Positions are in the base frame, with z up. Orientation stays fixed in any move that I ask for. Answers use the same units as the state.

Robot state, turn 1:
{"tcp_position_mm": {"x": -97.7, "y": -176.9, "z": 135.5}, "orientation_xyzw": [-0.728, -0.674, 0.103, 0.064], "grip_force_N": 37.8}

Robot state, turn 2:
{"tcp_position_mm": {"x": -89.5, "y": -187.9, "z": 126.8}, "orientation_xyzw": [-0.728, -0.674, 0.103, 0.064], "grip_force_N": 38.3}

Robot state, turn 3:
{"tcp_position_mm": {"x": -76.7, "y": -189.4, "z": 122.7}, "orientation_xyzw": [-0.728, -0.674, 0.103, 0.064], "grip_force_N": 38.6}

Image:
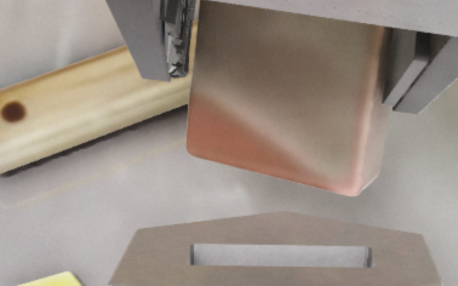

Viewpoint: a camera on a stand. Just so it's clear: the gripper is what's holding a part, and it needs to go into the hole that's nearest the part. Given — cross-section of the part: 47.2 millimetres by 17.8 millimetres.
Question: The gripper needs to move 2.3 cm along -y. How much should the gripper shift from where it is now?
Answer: {"x": 0.0, "y": -23.0, "z": 0.0}
